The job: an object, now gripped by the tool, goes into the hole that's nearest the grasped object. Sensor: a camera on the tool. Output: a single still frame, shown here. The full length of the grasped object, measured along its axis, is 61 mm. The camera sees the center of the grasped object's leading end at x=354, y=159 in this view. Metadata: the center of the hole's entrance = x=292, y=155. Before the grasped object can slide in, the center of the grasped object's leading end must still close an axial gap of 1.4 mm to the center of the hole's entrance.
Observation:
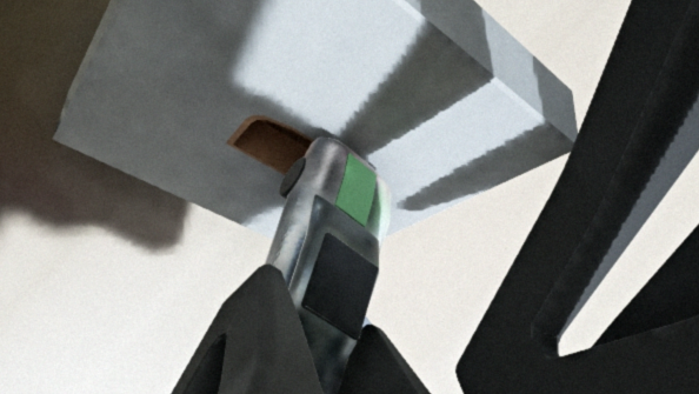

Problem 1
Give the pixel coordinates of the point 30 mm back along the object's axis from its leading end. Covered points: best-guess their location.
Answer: x=315, y=276
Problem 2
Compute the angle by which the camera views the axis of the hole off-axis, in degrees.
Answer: 51°
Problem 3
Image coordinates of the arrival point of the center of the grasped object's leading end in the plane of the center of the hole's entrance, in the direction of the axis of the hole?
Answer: x=354, y=154
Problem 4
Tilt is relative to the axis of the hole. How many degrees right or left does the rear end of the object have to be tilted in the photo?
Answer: 12° right.
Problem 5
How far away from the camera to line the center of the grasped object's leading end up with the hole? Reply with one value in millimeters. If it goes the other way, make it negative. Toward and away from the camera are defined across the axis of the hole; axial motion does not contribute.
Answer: 1.2
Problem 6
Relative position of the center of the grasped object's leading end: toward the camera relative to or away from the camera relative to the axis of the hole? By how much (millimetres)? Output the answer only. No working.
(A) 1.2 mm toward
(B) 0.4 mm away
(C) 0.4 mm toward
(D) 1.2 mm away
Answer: A
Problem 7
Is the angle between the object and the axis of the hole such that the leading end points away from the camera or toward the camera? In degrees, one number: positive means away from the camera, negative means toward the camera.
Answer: 1
